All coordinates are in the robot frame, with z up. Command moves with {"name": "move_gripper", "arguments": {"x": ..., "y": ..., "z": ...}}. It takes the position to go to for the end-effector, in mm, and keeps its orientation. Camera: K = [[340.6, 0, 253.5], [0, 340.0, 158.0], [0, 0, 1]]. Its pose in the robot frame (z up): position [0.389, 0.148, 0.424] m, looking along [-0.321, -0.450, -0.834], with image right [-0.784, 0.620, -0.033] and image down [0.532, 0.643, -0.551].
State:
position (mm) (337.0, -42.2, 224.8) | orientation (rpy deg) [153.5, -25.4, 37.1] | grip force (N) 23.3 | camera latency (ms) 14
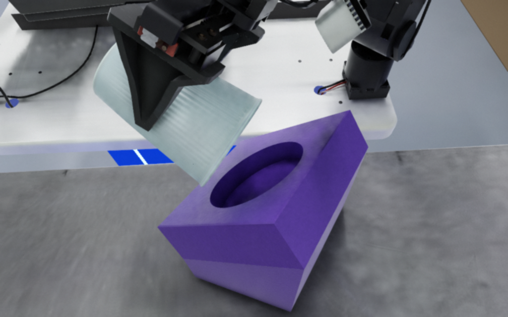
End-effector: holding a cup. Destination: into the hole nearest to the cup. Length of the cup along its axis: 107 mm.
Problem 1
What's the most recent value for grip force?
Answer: 23.3 N
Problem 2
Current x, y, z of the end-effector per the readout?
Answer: (337.0, -42.2, 224.8)
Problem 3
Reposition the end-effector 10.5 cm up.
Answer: {"name": "move_gripper", "arguments": {"x": 337.0, "y": -42.2, "z": 329.8}}
